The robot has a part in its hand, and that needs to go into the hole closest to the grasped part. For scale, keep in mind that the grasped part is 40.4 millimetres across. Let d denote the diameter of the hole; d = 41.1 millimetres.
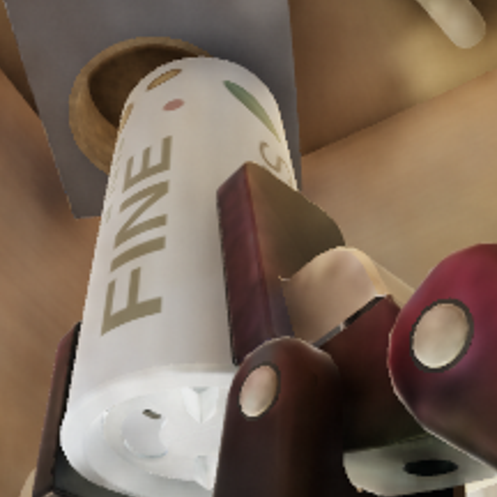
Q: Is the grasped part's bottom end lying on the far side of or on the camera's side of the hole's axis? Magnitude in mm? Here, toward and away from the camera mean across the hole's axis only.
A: 1.0 mm to the far side
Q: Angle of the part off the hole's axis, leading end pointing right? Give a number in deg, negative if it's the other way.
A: 1
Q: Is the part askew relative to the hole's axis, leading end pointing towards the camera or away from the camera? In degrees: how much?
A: 1 degree away
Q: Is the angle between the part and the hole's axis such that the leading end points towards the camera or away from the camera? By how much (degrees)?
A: 1 degree away
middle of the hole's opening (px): x=155, y=117
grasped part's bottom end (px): x=200, y=126
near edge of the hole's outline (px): x=155, y=44
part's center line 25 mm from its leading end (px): x=201, y=183
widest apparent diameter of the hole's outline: 159 px
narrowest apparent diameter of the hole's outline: 137 px
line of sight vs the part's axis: 30 degrees
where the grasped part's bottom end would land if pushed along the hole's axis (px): x=200, y=122
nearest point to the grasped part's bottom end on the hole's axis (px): x=154, y=122
